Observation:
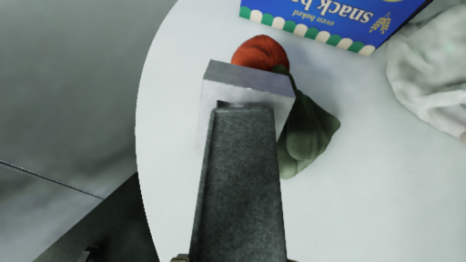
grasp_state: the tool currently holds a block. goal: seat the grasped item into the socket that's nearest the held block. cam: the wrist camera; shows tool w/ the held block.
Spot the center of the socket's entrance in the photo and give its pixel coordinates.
(242, 121)
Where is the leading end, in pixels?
(243, 119)
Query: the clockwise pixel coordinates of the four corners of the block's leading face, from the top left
(213, 106), (271, 104), (270, 130), (218, 131)
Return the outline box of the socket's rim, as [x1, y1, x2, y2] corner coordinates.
[211, 99, 276, 141]
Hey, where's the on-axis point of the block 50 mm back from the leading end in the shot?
(241, 174)
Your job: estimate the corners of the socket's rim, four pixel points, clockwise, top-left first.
(216, 99), (276, 111), (264, 141), (211, 131)
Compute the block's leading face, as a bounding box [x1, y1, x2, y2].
[213, 104, 271, 131]
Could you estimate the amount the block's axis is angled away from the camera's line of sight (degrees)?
49°
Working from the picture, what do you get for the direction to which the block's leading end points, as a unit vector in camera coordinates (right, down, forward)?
[0.05, -0.79, 0.62]
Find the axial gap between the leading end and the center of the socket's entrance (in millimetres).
10.0 mm
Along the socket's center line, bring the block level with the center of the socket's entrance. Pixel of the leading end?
(243, 112)
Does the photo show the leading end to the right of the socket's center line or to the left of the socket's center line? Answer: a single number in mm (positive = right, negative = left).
+0.7
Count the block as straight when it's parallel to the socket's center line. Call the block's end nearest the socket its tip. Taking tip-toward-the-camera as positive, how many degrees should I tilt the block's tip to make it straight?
-14 degrees
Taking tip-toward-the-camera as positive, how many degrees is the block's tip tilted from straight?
14 degrees
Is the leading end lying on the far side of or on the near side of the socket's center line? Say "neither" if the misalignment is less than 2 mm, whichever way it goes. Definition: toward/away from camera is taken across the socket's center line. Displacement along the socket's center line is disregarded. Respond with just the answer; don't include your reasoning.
Near side
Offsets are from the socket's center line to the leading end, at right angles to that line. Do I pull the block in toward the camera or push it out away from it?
Push it out away from the camera, 9.7 mm.
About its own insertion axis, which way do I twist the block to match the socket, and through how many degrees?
Clockwise, through 16 degrees.
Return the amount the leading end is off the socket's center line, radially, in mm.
9.7 mm
